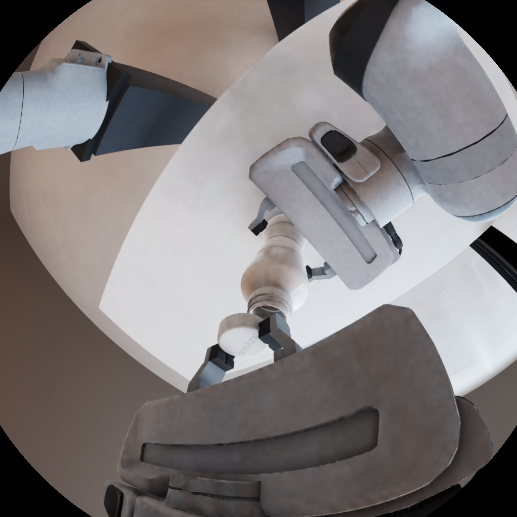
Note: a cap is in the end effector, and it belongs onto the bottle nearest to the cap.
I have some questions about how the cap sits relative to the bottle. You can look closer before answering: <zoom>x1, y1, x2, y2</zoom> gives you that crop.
<zoom>190, 260, 310, 380</zoom>
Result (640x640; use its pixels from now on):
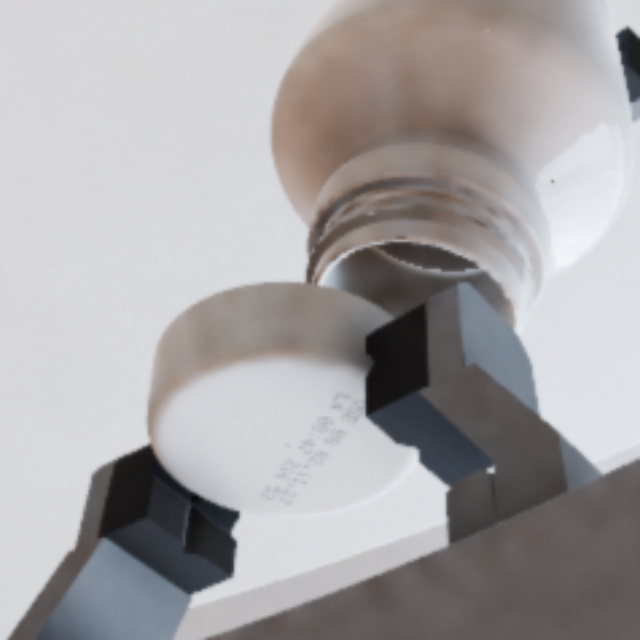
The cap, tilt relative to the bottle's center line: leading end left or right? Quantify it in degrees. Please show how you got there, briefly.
Leading end at [287, 375]
10 mm back along its center line: [286, 428]
If it were straight, that would be at [270, 428]
The difference has a component of 15.3 px right
At about 7.31 px/mm, that's 15.3 / 7.31 = 2.1 mm
Its rear end leans asin(2.1 / 10) = 12° that way, so its leading end points left
=> left, 12°
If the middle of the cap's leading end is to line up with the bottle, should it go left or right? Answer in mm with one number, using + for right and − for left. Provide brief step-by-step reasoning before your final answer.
Leading end at [287, 375], bottle at [414, 314]
Gap along the axis ≈ 18.0 mm
Pushed straight on, it lands at [315, 289]
Its miss has a component of 101.9 px left
Scale that way ≈ 6.49 px/mm
Offset = 101.9 / 6.49 = 15.7 mm
=> +15.7
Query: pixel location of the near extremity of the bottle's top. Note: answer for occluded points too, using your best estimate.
[438, 239]
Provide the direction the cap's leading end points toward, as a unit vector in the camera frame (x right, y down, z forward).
[-0.03, -0.48, 0.88]
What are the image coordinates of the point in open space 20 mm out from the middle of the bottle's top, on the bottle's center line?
[392, 413]
